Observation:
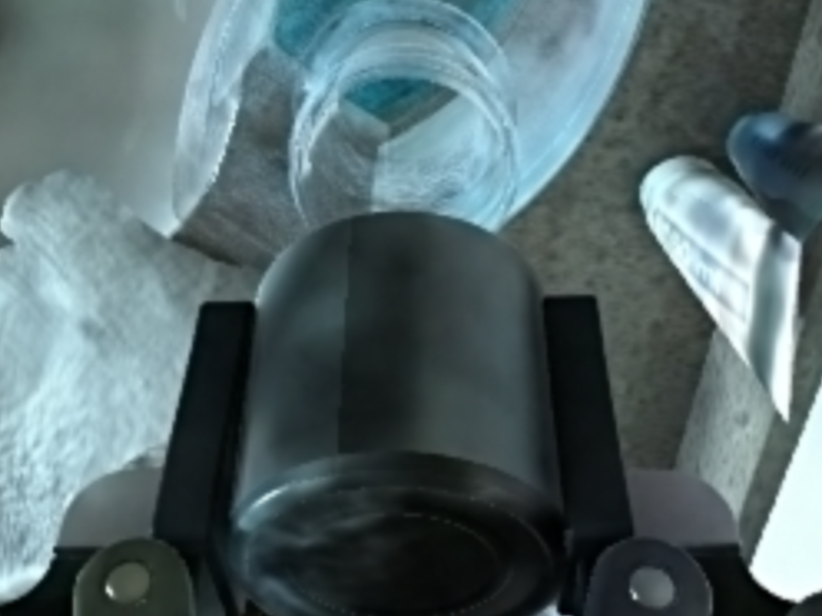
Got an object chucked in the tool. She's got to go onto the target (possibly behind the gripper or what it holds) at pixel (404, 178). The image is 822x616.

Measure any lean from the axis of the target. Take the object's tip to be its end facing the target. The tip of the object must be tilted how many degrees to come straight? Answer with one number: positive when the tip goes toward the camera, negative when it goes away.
-19°

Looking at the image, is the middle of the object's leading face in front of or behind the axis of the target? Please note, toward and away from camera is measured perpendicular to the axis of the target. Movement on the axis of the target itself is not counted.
behind

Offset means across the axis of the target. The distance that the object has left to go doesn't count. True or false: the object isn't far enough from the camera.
False

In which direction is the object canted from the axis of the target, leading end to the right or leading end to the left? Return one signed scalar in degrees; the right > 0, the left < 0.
0
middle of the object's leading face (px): [402, 319]
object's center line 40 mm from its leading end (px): [397, 559]
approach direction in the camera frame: [0.01, -0.44, 0.90]
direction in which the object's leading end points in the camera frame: [0.01, -0.70, 0.71]
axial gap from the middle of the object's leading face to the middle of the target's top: 1.40 cm
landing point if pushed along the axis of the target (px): [402, 280]
